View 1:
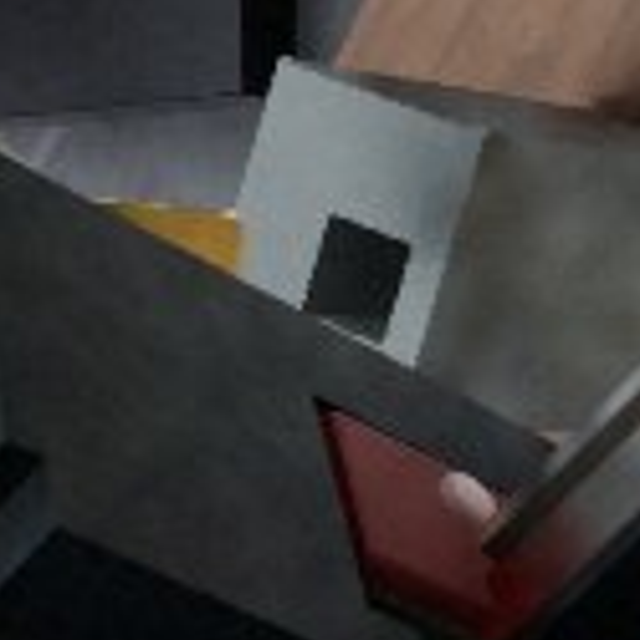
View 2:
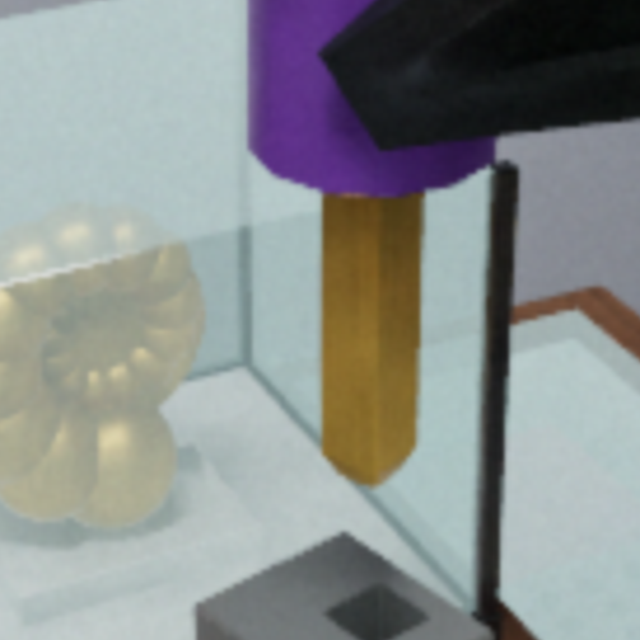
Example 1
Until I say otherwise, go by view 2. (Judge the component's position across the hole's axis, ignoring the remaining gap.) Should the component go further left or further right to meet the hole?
right
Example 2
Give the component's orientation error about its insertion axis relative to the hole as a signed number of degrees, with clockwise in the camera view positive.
-13°
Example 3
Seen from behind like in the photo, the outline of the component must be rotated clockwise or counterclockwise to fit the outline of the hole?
clockwise
